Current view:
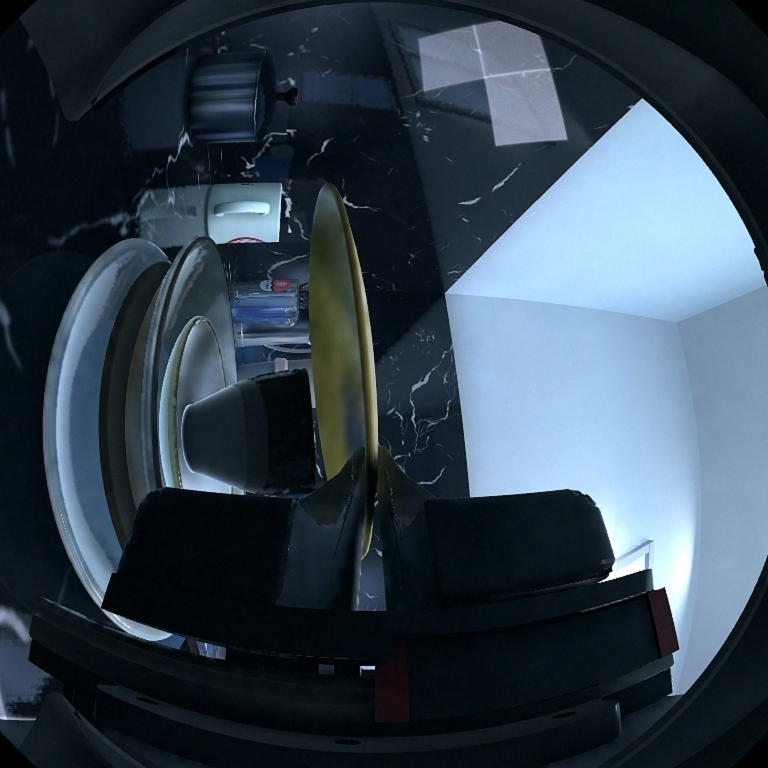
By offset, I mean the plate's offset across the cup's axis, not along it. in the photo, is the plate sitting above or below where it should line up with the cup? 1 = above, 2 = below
1

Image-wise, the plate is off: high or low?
High

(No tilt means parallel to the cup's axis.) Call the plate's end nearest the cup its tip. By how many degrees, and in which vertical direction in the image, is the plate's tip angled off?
3° down
